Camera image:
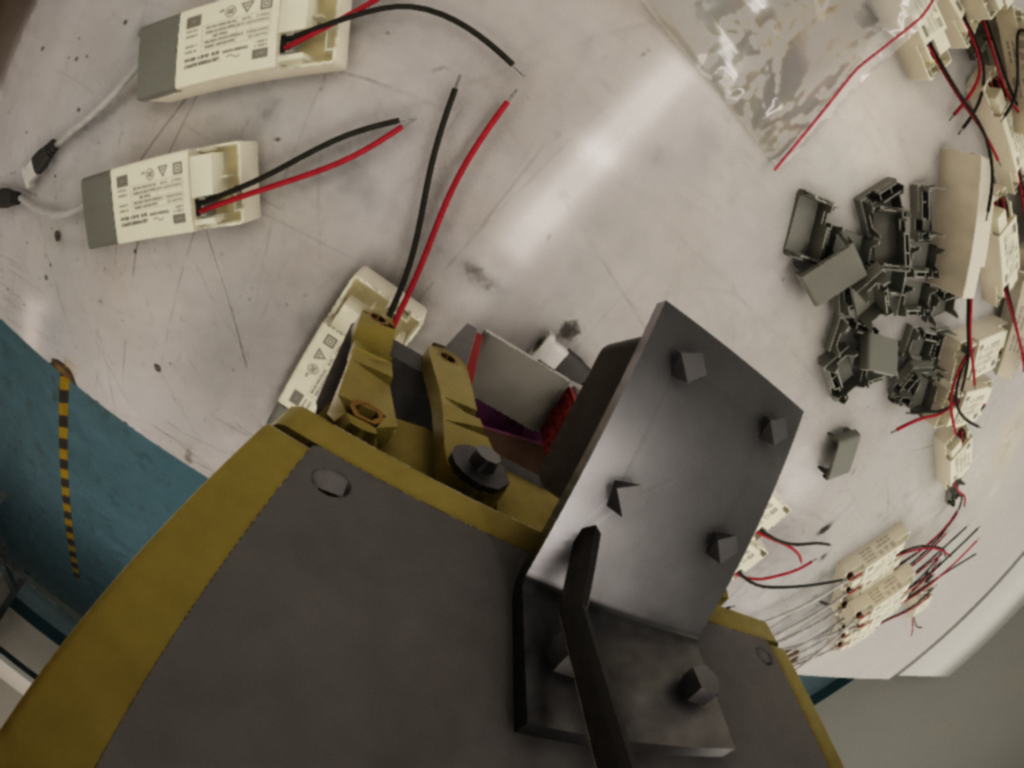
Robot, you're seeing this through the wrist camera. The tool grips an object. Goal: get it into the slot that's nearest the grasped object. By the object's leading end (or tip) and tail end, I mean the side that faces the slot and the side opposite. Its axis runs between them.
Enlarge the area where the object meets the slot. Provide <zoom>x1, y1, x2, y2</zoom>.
<zoom>370, 300, 550, 480</zoom>
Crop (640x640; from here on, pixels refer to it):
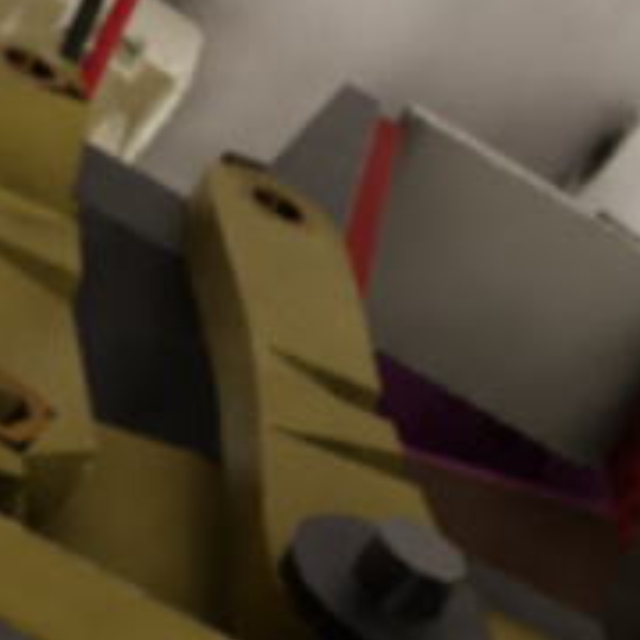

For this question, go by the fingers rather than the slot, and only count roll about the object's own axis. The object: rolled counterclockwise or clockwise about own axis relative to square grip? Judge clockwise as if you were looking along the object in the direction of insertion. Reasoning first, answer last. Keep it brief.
Across its leading end, its midline runs from (299, 283) to (594, 454)
Square in the fingers, that would run from (299, 286) to (593, 451)
So it's rolled about 3° clockwise
So: clockwise

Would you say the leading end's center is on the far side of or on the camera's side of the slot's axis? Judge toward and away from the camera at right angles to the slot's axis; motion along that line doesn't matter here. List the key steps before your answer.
Leading end at (449, 370), slot at (435, 406)
Gap along the axis ≈ 6.7 mm
Pushed straight in, it lands at (428, 416)
Its miss has a component of 12.0 px towards the camera
Scale that way ≈ 4.09 px/mm
Offset = 12.0 / 4.09 = 2.9 mm
So: camera's side

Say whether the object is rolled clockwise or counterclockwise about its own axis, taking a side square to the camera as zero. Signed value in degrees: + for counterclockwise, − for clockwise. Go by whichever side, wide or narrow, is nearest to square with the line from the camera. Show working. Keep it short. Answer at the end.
Across its leading end, its midline runs from (299, 283) to (594, 454)
Square to the camera, that would run from (303, 279) to (594, 460)
So it's rolled about 7° counterclockwise
So: +7

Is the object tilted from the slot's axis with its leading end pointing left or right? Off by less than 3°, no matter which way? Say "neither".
left

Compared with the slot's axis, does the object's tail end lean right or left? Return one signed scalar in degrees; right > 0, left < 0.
+7

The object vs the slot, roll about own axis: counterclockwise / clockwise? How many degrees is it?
clockwise, 10°

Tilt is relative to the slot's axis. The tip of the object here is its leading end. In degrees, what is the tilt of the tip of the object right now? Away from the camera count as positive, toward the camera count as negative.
-13°
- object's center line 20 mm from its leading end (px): (539, 225)
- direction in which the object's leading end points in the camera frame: [-0.52, 0.83, 0.20]
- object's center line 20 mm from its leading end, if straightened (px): (515, 224)
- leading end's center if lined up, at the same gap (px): (456, 361)
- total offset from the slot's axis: 2.9 mm
